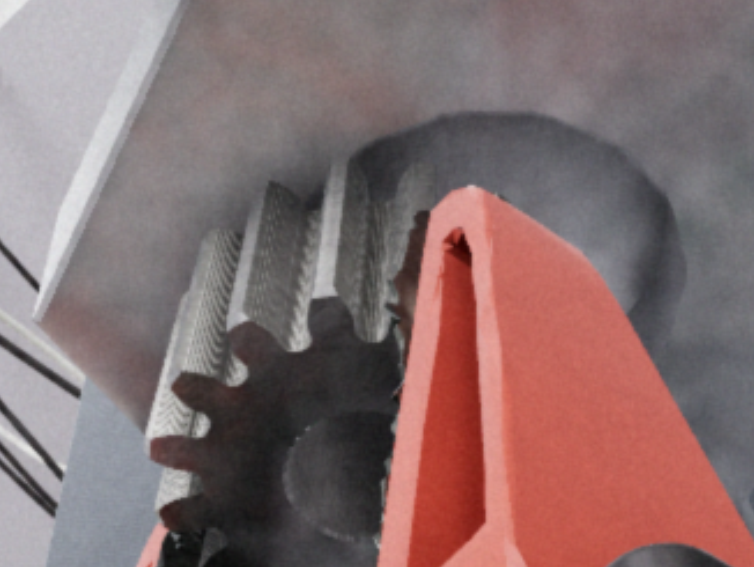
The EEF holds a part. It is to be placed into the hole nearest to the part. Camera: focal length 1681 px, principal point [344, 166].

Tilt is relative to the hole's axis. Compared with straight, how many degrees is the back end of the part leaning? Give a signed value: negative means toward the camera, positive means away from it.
-2°
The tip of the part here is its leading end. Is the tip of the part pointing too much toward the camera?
No
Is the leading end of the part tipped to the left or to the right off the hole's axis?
Right
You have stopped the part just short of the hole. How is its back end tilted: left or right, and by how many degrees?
Left, 4°
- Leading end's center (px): [377, 326]
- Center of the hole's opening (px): [482, 288]
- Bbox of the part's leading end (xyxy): [182, 155, 572, 482]
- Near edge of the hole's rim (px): [467, 109]
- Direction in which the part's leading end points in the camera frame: [0.06, -0.47, 0.88]
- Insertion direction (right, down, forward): [-0.02, -0.51, 0.86]
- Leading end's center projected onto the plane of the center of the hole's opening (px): [375, 304]
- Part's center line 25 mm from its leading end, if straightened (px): [385, 483]
